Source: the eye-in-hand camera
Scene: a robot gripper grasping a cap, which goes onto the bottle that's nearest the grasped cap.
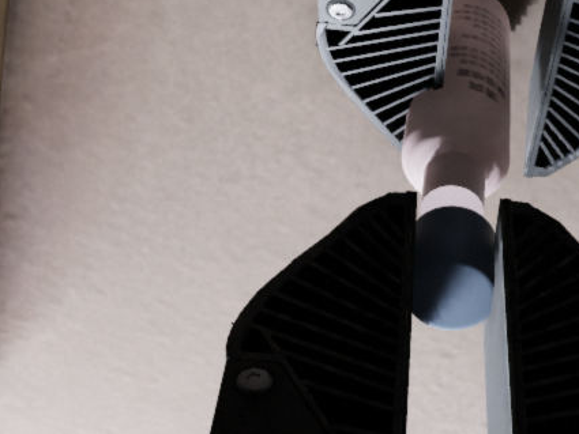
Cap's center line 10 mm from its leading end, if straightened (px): [449, 277]

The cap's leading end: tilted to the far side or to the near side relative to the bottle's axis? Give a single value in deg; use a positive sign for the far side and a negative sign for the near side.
0.9
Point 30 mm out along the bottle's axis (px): [444, 321]
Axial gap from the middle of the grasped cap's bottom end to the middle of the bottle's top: 13.5 mm
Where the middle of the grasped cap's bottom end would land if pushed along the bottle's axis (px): [454, 194]
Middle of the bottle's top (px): [451, 211]

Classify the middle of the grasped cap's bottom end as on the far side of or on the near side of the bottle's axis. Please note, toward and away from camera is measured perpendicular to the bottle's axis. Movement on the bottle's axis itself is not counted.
Near side

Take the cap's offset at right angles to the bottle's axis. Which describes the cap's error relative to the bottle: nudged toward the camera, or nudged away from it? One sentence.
It's nudged toward the camera.

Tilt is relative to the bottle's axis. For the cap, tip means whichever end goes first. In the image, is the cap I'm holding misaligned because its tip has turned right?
No

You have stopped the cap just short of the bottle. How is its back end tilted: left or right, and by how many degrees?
Right, 1.9°
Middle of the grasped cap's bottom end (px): [451, 240]
